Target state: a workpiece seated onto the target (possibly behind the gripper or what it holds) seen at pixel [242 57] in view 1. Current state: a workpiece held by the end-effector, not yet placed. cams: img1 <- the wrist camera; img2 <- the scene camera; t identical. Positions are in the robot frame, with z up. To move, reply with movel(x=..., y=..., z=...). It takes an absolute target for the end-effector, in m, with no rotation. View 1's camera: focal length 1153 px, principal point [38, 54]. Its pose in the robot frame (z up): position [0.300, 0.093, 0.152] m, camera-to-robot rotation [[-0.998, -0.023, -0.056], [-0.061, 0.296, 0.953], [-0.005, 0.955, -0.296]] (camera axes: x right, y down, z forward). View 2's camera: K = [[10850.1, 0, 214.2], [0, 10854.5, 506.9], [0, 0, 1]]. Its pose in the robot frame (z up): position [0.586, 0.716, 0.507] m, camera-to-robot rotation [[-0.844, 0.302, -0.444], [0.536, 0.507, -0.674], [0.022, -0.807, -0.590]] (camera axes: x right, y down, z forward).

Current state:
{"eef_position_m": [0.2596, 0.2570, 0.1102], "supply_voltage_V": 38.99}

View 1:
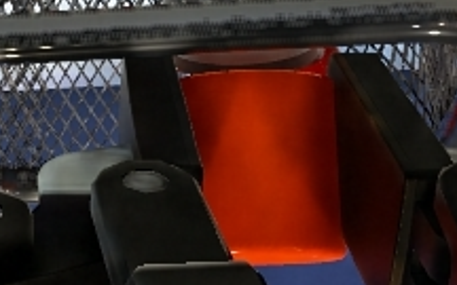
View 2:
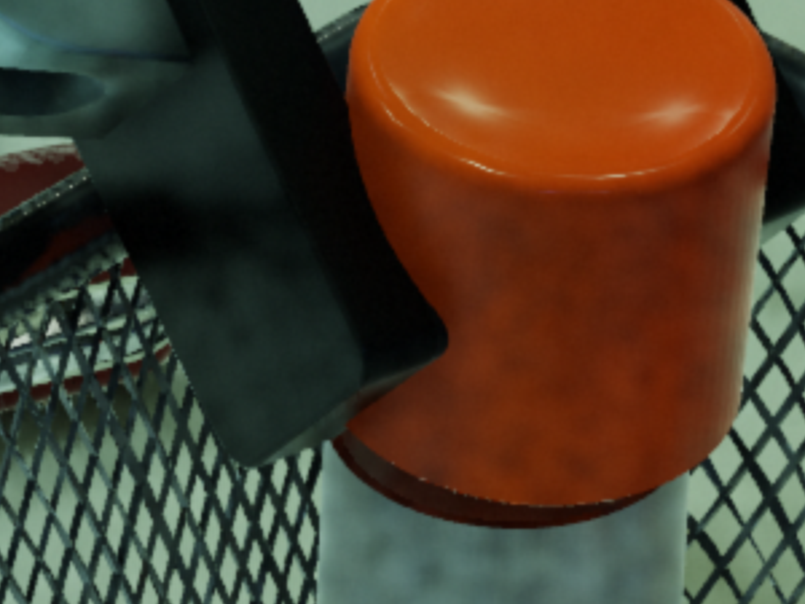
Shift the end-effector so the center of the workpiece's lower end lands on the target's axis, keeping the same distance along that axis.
movel(x=0.2599, y=0.2554, z=0.1102)
